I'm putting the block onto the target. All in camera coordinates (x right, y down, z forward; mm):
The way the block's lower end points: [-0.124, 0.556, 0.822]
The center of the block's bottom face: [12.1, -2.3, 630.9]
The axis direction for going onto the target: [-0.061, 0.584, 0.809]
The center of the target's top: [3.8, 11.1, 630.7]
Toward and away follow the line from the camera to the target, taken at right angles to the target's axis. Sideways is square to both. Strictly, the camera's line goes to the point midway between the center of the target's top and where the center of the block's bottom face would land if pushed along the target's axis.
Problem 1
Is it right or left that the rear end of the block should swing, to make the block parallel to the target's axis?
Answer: left
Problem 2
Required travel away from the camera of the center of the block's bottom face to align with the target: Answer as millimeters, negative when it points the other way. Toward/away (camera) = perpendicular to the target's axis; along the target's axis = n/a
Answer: -11.8
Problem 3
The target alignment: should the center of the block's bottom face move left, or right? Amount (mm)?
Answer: left, 6.5 mm
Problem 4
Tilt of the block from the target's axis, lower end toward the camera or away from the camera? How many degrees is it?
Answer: away, 1°
